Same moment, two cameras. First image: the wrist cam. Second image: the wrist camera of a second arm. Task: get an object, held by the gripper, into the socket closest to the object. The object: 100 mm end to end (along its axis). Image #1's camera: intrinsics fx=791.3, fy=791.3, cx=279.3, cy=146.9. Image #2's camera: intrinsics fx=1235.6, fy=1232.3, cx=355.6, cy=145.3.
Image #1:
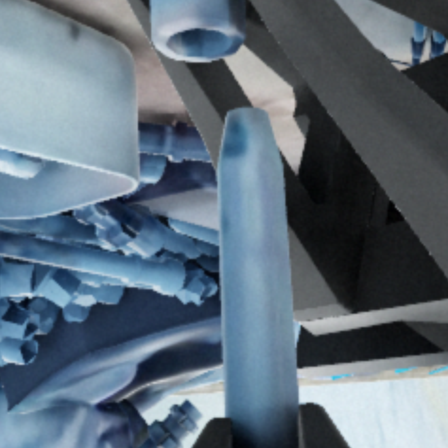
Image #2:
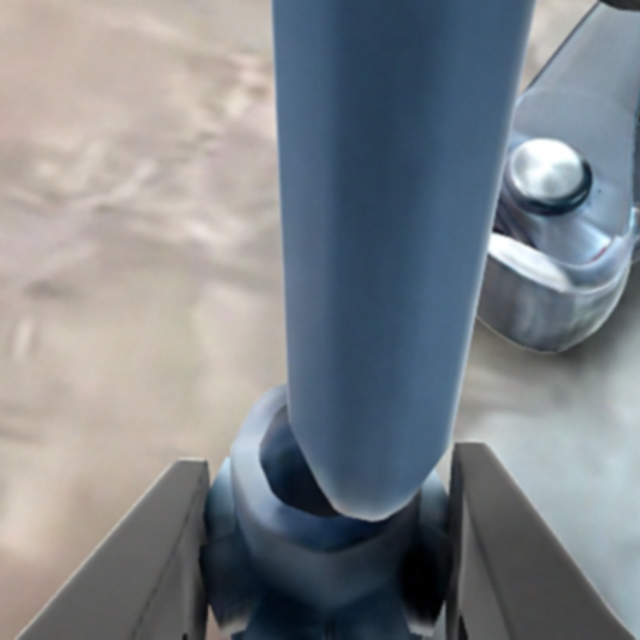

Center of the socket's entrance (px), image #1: (199, 43)
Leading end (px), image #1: (247, 114)
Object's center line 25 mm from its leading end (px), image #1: (255, 270)
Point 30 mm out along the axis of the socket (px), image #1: (206, 225)
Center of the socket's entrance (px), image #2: (327, 452)
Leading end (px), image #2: (368, 472)
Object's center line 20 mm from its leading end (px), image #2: (380, 311)
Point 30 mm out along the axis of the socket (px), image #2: (329, 228)
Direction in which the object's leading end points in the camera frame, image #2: [-0.02, 0.64, 0.77]
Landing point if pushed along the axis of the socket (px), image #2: (363, 540)
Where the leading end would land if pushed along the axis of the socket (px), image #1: (243, 48)
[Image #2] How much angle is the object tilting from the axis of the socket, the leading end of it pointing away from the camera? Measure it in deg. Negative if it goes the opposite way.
-1
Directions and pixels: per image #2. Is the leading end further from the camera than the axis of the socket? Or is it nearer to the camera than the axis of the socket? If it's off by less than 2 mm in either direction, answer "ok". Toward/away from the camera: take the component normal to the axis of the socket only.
Nearer
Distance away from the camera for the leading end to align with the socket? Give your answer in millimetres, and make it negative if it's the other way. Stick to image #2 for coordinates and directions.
6.9
